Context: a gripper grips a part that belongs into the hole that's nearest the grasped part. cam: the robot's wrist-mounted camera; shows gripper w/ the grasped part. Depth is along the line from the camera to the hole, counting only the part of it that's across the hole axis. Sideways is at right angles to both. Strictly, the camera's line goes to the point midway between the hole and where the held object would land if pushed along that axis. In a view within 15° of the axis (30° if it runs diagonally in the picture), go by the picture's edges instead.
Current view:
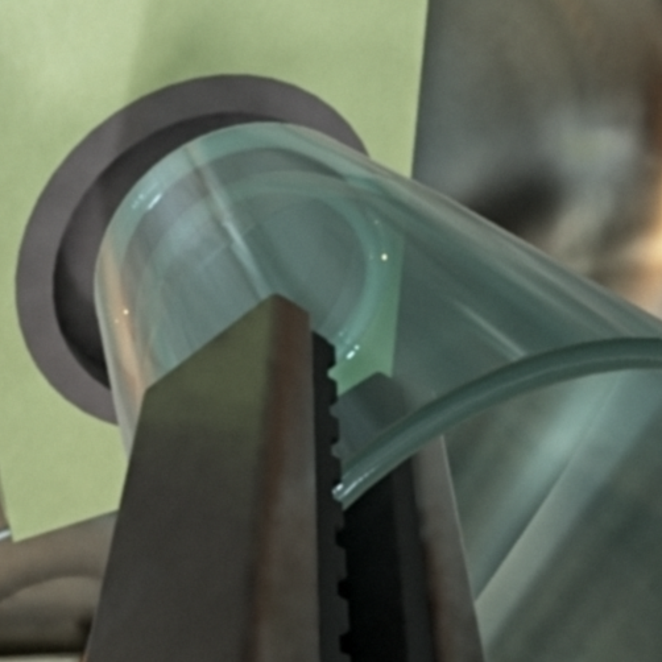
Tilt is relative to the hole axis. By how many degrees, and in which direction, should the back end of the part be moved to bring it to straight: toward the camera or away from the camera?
4.9°, away from the camera
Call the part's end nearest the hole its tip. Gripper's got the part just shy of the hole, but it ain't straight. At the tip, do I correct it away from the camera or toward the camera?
Toward
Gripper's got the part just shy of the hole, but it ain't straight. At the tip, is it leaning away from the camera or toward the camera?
Away
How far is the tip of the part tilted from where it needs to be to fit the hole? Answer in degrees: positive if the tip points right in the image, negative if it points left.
+3.6°
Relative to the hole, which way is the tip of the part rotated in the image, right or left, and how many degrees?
Right, 3.6 degrees
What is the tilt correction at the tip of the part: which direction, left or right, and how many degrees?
Left, 3.6°
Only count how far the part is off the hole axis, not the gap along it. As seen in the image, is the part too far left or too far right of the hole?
Too far right
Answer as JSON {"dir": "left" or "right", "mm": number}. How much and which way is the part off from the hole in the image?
{"dir": "right", "mm": 4.6}
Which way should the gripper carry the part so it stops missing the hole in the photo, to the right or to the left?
It should carry it to the left.
